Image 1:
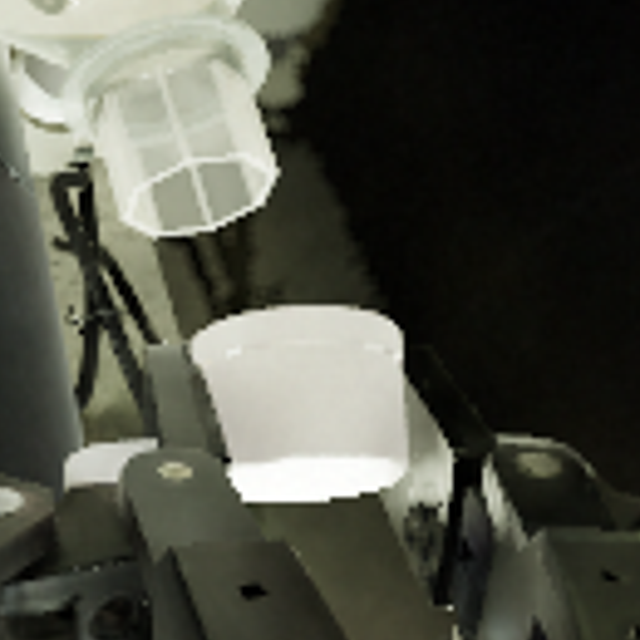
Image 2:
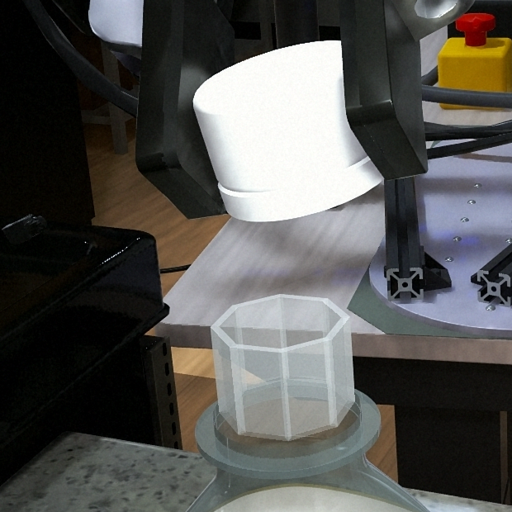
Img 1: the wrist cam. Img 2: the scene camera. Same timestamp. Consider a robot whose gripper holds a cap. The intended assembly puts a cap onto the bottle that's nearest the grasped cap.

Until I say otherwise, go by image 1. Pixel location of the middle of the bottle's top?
(200,197)
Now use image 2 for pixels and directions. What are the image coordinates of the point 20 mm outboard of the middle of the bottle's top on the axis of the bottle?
(271,213)
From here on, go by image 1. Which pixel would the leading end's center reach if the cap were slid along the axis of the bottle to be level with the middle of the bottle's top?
(245,185)
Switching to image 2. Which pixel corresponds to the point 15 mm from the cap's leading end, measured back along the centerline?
(284,98)
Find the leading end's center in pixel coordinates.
(311,182)
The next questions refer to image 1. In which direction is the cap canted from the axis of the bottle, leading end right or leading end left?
Right
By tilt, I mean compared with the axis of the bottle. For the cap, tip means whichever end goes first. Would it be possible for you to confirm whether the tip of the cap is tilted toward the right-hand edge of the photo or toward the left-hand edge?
It is tilted toward the right-hand edge.
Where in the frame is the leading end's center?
(295,341)
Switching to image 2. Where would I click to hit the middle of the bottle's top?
(280,321)
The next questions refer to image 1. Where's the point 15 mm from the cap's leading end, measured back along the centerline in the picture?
(301,447)
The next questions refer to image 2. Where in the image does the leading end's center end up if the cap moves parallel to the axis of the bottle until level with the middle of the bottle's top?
(320,321)
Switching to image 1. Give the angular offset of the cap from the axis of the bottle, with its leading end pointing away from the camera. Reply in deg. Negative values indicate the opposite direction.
-1
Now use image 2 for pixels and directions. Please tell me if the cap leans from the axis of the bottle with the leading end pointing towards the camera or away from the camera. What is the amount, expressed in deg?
Away, 1°
